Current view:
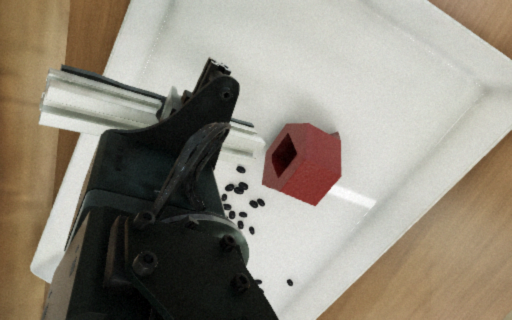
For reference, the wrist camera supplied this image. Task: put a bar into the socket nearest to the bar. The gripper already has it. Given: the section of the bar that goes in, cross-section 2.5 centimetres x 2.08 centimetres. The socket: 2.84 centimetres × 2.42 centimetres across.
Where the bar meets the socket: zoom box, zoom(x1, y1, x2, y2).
zoom(120, 40, 340, 260)
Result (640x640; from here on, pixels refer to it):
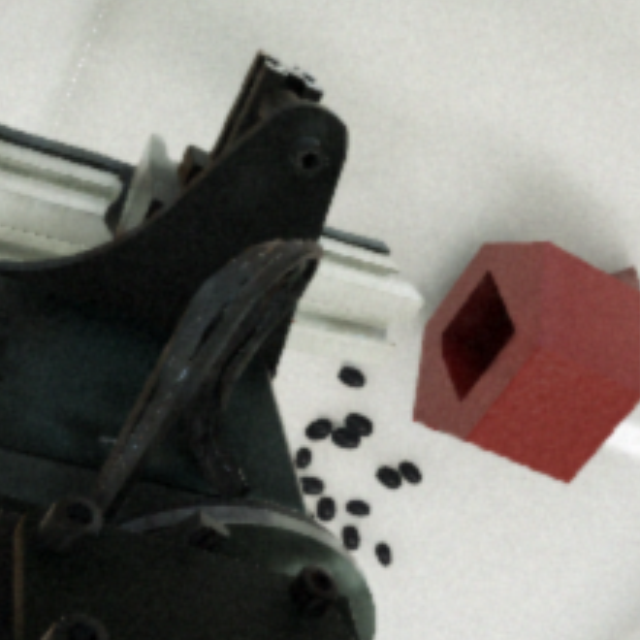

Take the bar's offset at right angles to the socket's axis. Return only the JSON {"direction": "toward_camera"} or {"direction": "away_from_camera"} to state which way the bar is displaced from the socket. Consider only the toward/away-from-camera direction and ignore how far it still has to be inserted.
{"direction": "away_from_camera"}

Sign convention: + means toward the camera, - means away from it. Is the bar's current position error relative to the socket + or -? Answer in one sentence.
The error is -.

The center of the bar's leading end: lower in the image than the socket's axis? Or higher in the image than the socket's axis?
Lower

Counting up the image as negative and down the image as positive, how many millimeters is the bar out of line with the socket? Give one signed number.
+2.8 mm

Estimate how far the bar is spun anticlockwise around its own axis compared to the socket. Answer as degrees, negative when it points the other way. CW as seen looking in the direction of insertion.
+2

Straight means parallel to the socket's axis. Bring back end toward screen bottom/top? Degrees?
Toward screen top, 9°

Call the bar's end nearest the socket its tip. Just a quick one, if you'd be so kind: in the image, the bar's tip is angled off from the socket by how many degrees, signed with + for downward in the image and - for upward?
-9°

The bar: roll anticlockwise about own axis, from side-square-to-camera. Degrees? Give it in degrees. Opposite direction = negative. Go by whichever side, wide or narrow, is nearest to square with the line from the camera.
-26

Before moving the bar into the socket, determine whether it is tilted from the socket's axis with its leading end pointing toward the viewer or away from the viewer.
Away

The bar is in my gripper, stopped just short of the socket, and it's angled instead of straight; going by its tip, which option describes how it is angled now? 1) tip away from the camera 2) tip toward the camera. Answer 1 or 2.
1

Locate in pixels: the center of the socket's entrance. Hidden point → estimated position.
(475, 334)

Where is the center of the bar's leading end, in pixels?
(384, 304)

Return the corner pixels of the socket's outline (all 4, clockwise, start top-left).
(488, 269), (519, 327), (460, 404), (436, 340)

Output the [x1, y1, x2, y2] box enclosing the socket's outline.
[436, 269, 519, 404]

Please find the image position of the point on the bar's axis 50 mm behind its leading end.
(197, 256)

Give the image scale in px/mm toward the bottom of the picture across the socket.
4.0

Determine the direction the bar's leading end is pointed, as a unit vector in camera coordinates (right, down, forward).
[0.76, 0.16, 0.63]

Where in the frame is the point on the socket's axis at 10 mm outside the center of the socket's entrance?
(442, 318)

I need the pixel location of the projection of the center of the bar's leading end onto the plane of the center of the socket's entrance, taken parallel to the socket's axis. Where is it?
(466, 342)

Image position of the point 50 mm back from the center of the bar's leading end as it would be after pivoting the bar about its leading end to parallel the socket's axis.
(191, 213)
